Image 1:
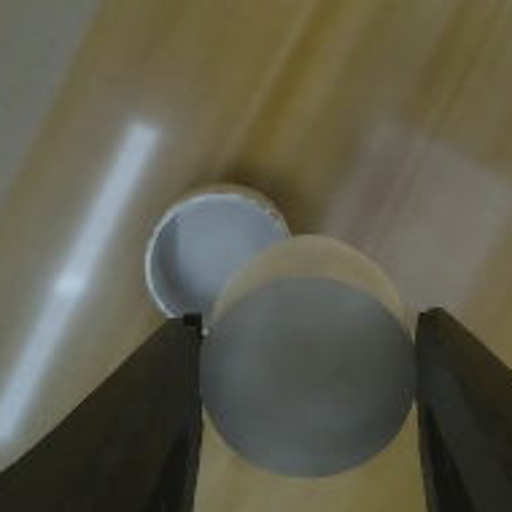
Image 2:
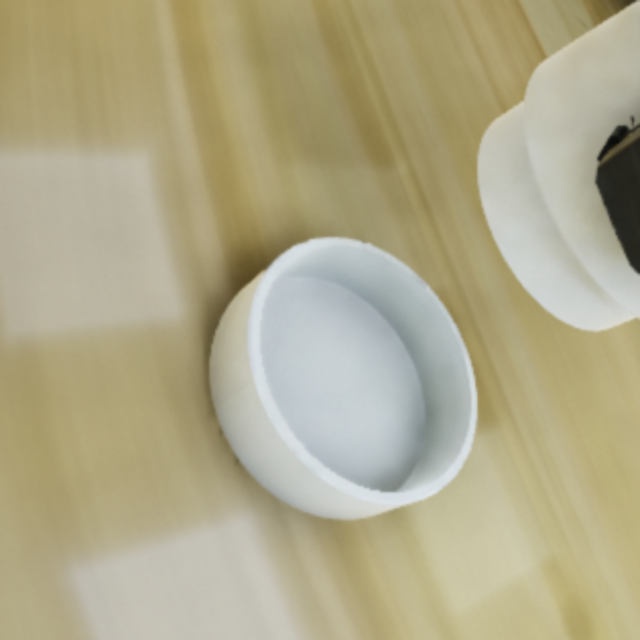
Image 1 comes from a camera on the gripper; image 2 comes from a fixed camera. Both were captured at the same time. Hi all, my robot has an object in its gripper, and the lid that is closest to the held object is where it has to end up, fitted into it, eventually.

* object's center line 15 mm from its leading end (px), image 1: (308, 349)
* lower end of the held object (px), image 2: (564, 217)
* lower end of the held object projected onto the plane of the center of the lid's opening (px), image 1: (302, 266)

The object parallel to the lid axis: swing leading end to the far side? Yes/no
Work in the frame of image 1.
yes

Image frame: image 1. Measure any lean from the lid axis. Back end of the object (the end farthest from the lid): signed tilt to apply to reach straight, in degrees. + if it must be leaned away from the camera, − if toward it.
-3°

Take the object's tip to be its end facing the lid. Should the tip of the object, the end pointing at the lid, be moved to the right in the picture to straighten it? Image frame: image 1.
No

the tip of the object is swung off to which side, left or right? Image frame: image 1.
right
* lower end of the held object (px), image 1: (309, 306)
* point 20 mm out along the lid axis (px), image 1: (210, 303)
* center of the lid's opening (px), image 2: (375, 363)
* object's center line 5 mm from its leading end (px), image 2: (596, 200)
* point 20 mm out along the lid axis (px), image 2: (494, 295)

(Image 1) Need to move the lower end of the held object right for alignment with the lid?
no

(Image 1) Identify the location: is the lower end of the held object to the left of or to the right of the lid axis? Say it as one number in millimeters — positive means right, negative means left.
18.9
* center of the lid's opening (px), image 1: (219, 265)
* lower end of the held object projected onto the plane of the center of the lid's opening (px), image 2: (445, 289)

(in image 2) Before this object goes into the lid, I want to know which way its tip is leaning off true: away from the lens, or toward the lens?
Away from the lens

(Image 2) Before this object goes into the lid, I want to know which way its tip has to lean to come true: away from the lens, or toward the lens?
Toward the lens
